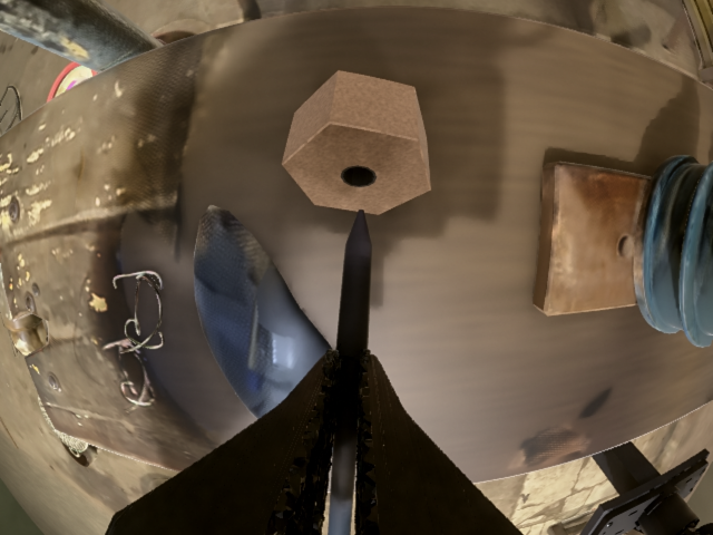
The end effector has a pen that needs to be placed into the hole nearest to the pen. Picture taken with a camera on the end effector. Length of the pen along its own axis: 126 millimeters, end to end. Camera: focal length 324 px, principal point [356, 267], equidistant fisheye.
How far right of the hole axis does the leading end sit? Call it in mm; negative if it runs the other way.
+2
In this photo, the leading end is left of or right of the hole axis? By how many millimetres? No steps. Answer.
2 mm right
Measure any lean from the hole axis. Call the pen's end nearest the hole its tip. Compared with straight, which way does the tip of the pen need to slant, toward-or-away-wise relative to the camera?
Away from the camera
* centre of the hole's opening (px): [358, 176]
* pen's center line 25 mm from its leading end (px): [356, 283]
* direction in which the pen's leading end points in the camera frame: [0.07, -0.97, 0.24]
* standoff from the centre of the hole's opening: 14 mm
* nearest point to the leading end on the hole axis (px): [356, 209]
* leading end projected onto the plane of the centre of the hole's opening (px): [363, 177]
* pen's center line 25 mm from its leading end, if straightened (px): [356, 280]
